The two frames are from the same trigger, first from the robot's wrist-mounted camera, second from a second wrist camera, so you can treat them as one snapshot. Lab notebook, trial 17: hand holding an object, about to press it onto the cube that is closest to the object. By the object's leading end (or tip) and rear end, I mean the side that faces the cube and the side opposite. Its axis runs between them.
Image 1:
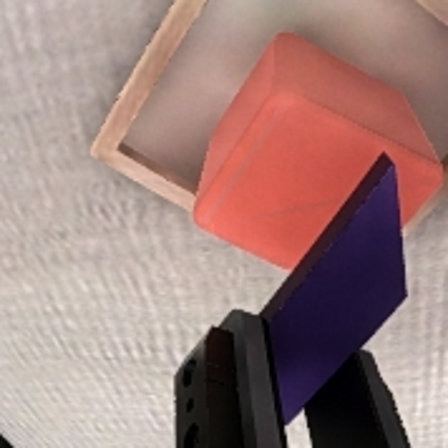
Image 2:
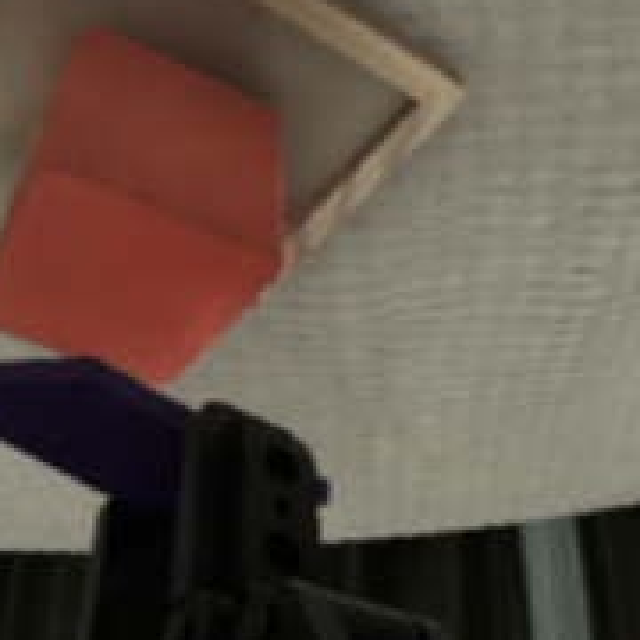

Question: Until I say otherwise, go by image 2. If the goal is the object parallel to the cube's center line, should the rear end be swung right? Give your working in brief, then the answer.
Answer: Leading end at [121, 428]
10 mm back along its center line: [110, 470]
If it were straight, that would be at [115, 476]
The difference has a component of 6.5 px left
At about 5.78 px/mm, that's 6.5 / 5.78 = 1.1 mm
Its rear end leans asin(1.1 / 10) = 6° that way, so its leading end points right
Answer: Yes
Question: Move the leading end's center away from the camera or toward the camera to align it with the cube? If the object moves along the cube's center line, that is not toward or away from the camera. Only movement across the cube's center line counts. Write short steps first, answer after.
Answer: Image 2: leading end at [121, 428], cube at [111, 298]
Image 1: leading end at [324, 304], cube at [316, 204]
Let g be the gap along the axis, d the offset away from image 2's camera, and s the offset to the right in image 2
s ≈ 5.3 mm
In image 2 it looks 23.1 mm out along the axis: 0.77 g + 0.63 d - 0.01 s = 23.1
In image 1 it looks 0.5 mm across the axis (right is positive): -0.96 d - 0.28 s = 0.5
Solving: g = 31.8 mm, d = -2.1 mm
Answer: Away
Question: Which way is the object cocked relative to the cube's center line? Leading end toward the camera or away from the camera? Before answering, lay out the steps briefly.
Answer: If it were straight, the object would be seen about 60° from end-on
It's seen about 50° from end-on
Its rear end leans 60 - 50 = 10° toward the camera, so its leading end points away from the camera
Answer: Away
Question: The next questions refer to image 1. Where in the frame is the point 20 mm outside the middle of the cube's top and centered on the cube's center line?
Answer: [319, 253]
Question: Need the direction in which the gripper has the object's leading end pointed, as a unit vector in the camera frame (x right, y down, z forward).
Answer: [-0.23, -0.41, 0.88]
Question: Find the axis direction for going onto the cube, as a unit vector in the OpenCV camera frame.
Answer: [-0.04, -0.48, 0.88]
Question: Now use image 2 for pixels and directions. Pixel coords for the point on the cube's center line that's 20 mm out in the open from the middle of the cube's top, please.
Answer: [99, 377]
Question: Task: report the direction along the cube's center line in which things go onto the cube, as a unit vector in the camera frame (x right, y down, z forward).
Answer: [0.10, -0.71, 0.69]
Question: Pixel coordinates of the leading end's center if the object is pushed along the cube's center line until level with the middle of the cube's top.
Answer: [138, 295]
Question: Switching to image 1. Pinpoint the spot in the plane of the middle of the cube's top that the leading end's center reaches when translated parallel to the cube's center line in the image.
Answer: [319, 221]
